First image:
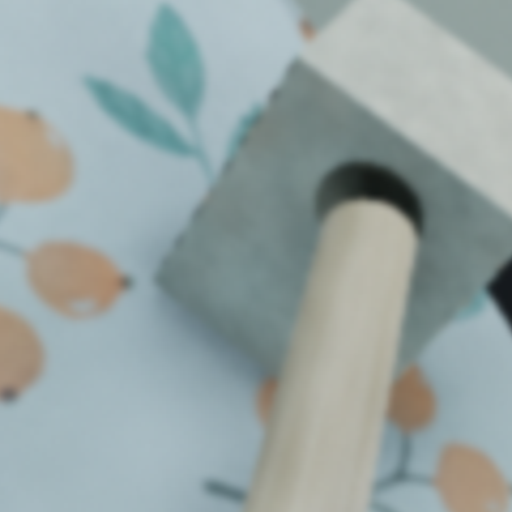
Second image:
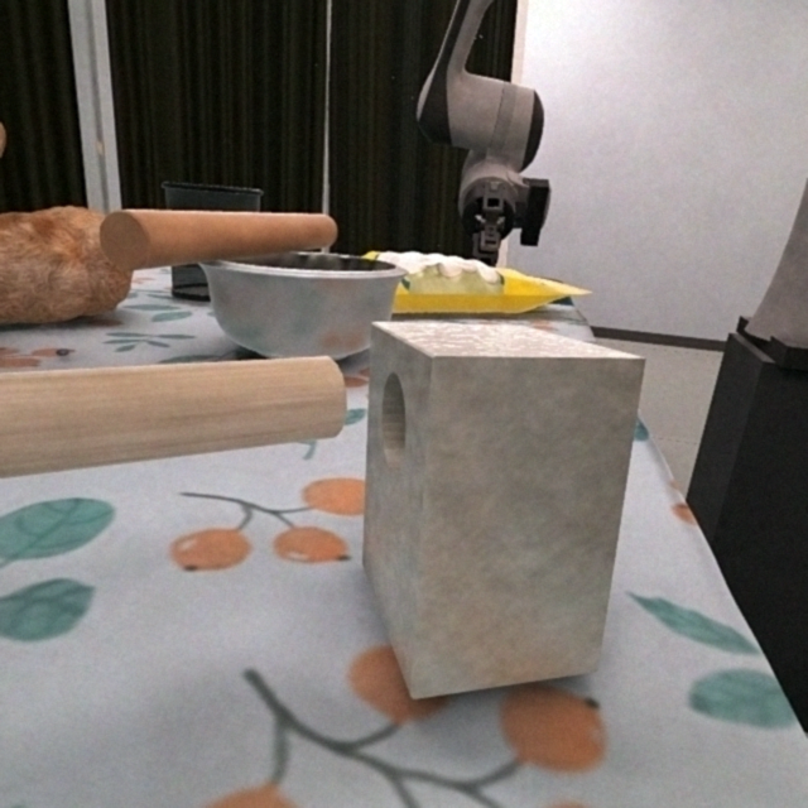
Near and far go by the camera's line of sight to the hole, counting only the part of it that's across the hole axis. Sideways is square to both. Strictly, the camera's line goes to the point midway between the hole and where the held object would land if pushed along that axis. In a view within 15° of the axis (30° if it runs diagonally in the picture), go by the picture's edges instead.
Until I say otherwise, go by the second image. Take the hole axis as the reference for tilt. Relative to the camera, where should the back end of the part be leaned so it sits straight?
Away from the camera
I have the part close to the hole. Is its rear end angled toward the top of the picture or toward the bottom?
Bottom
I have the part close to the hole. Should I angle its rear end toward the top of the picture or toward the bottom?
Top
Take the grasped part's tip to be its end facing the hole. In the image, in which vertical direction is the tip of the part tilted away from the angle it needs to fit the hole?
Up
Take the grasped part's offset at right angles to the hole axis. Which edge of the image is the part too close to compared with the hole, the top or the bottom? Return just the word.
top
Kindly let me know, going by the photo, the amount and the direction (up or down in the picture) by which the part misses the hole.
Up, 5.6 mm
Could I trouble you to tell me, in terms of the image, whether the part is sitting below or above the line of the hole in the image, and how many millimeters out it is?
Above, 5.6 mm
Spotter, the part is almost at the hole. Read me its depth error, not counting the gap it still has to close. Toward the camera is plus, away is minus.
+3.7 mm
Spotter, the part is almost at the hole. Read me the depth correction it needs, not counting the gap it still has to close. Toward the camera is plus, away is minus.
-3.7 mm
